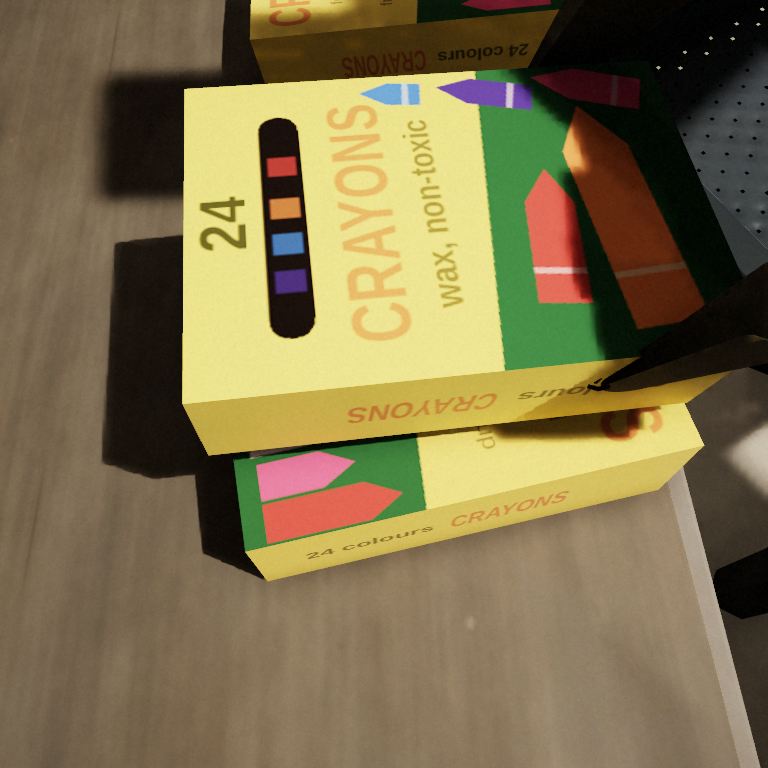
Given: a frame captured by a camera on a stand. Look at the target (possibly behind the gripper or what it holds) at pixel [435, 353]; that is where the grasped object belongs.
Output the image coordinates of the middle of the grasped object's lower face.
(428, 283)
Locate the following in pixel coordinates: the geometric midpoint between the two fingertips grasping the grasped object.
(548, 244)
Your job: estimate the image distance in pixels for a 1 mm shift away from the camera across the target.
3.9
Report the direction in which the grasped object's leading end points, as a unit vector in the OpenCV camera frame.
[-0.03, 0.43, 0.90]
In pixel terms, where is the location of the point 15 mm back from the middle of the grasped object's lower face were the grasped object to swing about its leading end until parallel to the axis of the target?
(429, 240)
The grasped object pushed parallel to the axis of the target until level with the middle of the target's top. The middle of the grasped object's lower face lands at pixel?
(428, 308)
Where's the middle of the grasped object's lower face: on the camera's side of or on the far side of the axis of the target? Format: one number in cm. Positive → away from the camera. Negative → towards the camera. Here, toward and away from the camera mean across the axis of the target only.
+1.2
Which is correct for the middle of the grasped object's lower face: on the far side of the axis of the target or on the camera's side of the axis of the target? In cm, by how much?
1.2 cm to the far side
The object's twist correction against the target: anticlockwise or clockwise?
The twist correction is anticlockwise.
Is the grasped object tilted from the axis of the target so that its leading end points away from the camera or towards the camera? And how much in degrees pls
0 degrees
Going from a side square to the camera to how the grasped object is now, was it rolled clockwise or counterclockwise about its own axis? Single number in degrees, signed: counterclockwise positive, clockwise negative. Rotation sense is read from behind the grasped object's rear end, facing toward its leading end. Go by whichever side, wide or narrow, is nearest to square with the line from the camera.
+17
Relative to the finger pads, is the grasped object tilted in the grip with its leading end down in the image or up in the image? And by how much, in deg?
0 degrees
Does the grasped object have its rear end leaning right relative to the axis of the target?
yes
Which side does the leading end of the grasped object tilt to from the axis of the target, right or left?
left
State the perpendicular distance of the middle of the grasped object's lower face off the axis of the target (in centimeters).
1.2
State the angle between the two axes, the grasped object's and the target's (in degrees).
5
